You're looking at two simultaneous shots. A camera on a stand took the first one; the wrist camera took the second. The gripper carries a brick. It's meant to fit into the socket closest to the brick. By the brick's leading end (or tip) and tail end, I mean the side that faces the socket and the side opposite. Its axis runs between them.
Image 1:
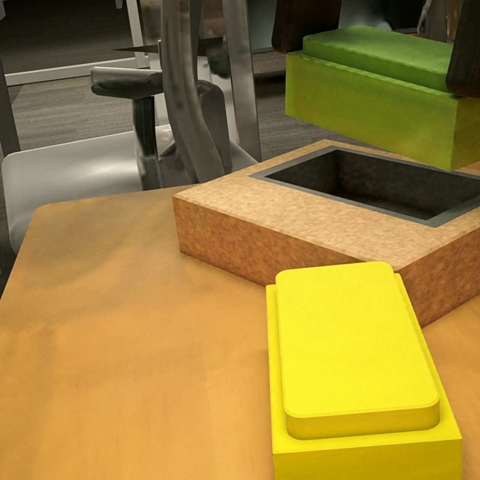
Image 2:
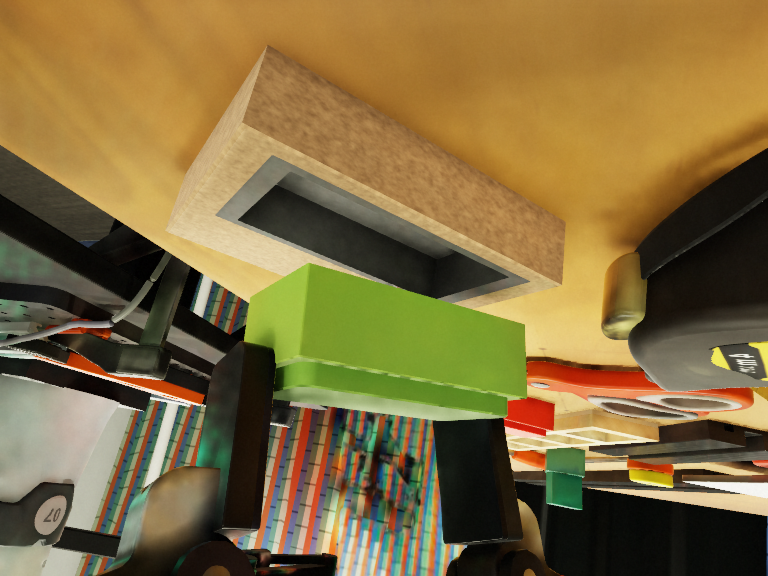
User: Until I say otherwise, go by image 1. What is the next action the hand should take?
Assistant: Swing the brick's tail end 6° to the left and 3° further from the camera, pivoting on its leading end. Move the brick 7.0 mm to the left and 1.6 mm further from the camera. Then slide it straight in.
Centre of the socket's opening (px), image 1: [375, 180]
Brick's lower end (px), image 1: [397, 129]
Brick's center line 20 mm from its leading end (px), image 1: [402, 61]
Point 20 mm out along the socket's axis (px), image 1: [372, 116]
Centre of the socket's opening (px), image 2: [375, 249]
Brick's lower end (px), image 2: [391, 310]
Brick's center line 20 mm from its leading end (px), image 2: [387, 389]
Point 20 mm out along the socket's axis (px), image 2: [361, 319]
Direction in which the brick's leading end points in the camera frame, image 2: [0.06, -0.94, 0.33]
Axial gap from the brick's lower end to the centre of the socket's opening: 16.1 mm
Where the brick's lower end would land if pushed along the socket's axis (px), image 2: [401, 254]
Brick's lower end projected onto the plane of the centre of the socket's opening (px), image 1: [399, 180]
